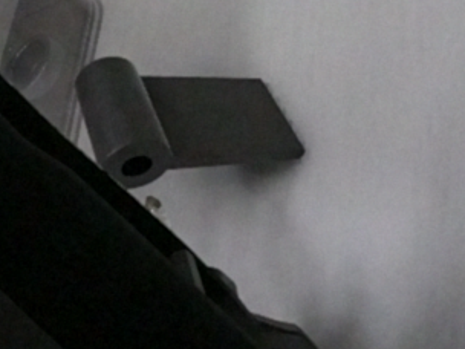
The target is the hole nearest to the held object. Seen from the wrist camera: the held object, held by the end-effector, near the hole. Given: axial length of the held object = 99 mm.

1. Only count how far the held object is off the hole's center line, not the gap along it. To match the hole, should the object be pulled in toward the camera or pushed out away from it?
Pulled in
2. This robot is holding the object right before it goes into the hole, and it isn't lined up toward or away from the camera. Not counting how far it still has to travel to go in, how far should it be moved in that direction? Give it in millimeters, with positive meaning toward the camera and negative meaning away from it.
+8 mm
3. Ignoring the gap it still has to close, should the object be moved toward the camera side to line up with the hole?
Yes
